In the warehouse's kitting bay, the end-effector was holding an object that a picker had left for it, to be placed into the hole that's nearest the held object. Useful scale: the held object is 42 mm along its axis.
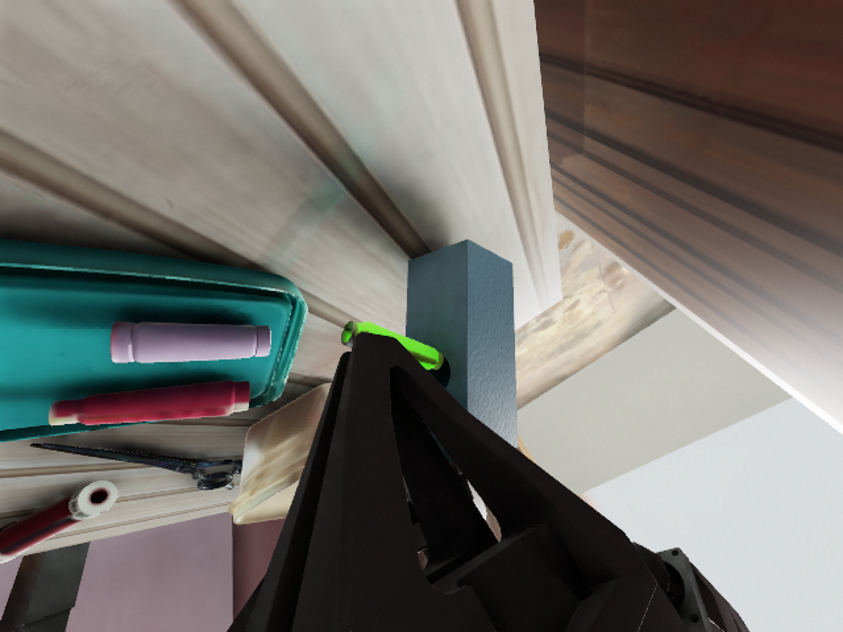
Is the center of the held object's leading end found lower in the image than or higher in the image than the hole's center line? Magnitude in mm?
4.8 mm higher

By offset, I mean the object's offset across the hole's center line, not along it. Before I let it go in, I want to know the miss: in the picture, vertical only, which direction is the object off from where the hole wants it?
Up

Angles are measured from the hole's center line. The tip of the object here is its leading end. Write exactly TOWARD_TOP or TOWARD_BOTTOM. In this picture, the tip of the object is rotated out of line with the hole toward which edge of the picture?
TOWARD_BOTTOM

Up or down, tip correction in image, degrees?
Up 12°

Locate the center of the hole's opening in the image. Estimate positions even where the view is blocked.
(437, 372)

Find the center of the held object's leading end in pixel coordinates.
(437, 361)

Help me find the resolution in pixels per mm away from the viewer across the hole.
1.7

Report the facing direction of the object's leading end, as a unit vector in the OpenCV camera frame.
[0.73, 0.33, 0.60]

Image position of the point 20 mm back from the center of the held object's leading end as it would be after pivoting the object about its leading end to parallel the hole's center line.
(400, 360)

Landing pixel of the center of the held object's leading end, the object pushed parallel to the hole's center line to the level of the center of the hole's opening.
(439, 361)
